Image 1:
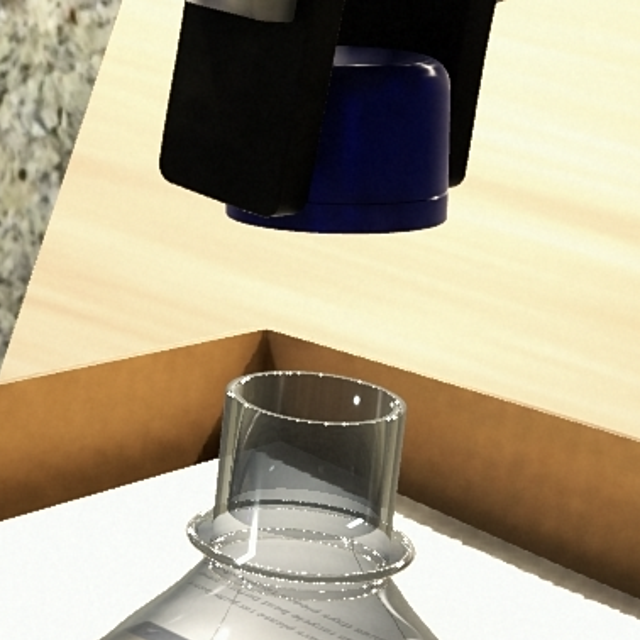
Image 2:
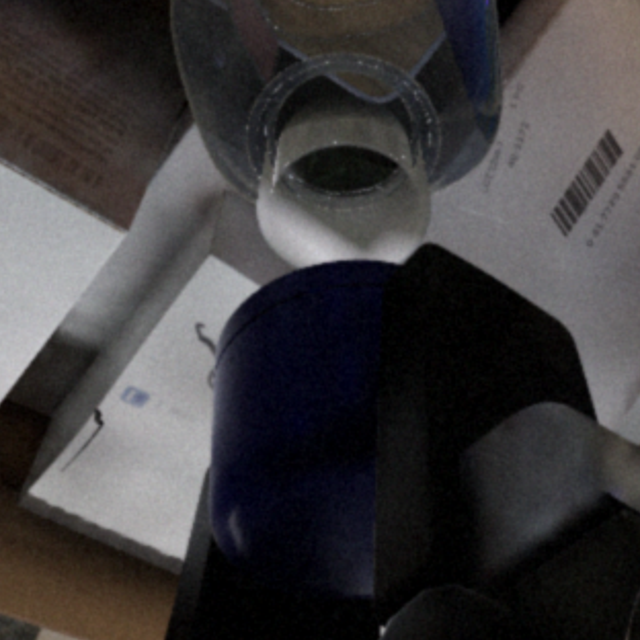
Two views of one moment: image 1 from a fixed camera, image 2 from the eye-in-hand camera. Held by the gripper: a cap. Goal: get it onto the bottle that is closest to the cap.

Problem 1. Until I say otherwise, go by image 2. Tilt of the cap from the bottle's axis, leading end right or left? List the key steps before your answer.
Leading end at [346, 354]
20 mm back along its center line: [364, 512]
If it were straight, that would be at [348, 502]
The difference has a component of 17.0 px right
At about 10.34 px/mm, that's 17.0 / 10.34 = 1.6 mm
Its back end leans asin(1.6 / 20) = 5° that way, so its leading end points left
Final answer: Left
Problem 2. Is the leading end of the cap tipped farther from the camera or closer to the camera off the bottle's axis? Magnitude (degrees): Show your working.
If it were straight, the cap would be seen about 43° from end-on
It's seen about 49° from end-on
Its back end leans 49 - 43 = 6° farther from the camera, so its leading end points closer to the camera
Final answer: 6° closer
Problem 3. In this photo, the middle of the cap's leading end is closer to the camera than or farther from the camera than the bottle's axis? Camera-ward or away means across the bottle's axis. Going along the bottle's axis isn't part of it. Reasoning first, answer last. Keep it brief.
Image 2: leading end at [346, 354], bottle at [344, 211]
Image 1: leading end at [336, 217], bottle at [316, 398]
Let g be the gap along the axis, d the offset away from image 2's camera, and s the offset to the right in image 2
s ≈ 0.1 mm
In image 2 it looks 17.0 mm out along the axis: 0.55 g + 0.84 d = 17.0
In image 1 it looks 25.0 mm out along the axis: 0.96 g + 0.29 d = 25.0
Solving: g = 24.8 mm, d = 4.0 mm
Final answer: Farther
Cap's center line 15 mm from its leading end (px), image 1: [339, 108]
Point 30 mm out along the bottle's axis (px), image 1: [339, 188]
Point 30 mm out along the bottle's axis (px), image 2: [345, 360]
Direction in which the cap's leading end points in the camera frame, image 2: [-0.13, -0.56, 0.82]
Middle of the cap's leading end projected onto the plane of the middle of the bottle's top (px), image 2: [345, 234]
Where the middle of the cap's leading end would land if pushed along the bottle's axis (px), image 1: [316, 389]
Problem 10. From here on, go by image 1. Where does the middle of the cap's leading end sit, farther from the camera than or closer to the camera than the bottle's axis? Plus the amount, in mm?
4.0 mm farther
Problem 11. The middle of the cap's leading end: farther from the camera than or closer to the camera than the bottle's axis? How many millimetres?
4.0 mm farther
